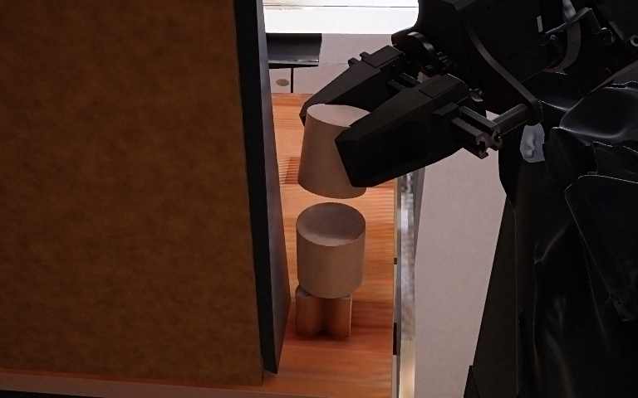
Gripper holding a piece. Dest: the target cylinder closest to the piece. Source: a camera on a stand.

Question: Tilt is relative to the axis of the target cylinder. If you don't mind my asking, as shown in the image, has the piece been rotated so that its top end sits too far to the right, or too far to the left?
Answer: Its top end sits 8° too far to the right.
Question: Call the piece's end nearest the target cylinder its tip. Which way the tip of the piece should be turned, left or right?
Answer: It should be turned to the right.
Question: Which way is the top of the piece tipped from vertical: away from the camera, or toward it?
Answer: away
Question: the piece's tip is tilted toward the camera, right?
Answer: yes
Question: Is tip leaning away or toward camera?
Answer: toward
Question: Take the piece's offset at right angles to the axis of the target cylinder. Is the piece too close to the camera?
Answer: No.
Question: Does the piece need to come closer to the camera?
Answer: Yes.
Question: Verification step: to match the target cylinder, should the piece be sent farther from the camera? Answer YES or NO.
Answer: NO
